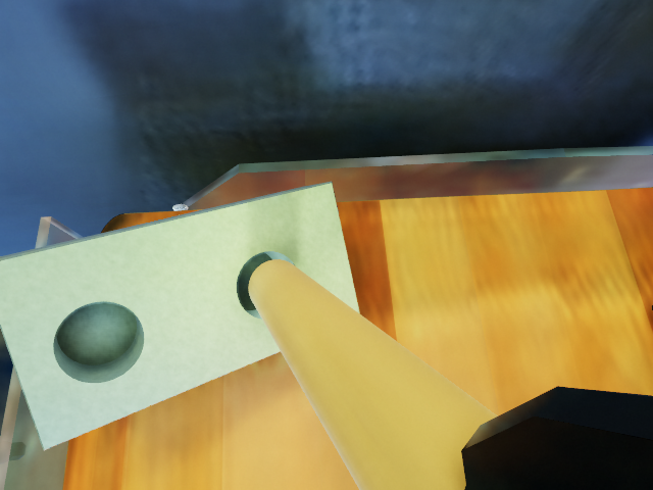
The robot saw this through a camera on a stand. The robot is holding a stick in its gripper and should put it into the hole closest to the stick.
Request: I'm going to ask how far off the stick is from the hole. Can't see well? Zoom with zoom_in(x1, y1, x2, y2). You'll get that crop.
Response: zoom_in(190, 120, 460, 390)
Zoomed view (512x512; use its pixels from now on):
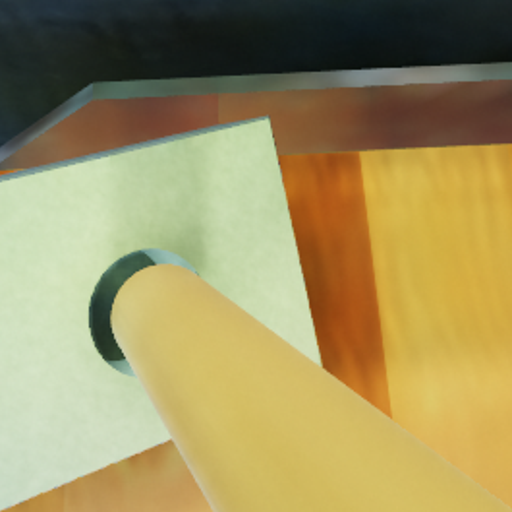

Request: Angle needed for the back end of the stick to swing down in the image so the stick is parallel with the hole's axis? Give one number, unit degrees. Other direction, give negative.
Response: -9

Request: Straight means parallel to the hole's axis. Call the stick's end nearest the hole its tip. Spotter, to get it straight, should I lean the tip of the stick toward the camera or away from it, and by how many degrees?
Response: Toward the camera, 9°

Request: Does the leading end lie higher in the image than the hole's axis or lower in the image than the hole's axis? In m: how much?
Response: Higher, 0.0003 m
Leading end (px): (162, 315)
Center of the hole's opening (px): (150, 313)
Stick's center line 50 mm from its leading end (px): (273, 444)
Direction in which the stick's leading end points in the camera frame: [-0.30, -0.14, 0.94]
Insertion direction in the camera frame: [-0.49, -0.03, 0.87]
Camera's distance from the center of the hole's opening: 12.5 cm
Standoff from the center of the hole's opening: 0.0036 m
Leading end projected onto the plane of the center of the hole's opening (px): (153, 312)
